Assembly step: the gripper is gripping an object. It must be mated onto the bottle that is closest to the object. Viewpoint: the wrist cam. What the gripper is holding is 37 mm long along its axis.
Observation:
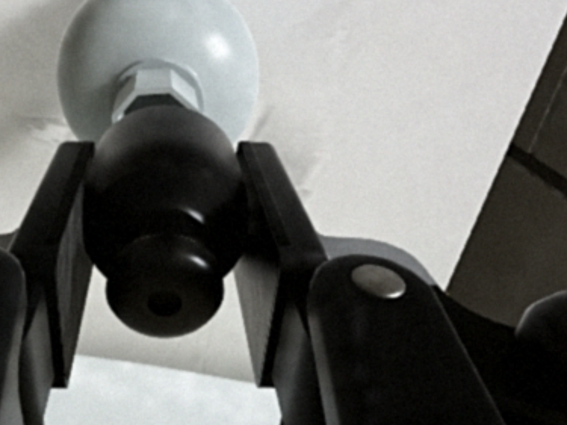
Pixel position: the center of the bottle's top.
(156, 130)
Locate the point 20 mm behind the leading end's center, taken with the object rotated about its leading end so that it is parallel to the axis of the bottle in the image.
(165, 230)
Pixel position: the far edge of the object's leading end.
(164, 232)
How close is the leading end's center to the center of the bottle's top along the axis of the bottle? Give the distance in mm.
28.8 mm
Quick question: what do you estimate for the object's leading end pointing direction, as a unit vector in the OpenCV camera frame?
[0.00, -0.51, 0.86]
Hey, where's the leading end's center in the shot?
(164, 172)
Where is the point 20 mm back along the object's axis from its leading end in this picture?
(164, 230)
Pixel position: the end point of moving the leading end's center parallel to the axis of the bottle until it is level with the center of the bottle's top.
(164, 118)
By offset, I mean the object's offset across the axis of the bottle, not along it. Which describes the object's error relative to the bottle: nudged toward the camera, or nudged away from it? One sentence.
It's nudged toward the camera.
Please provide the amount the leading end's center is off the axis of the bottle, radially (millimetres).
3.6
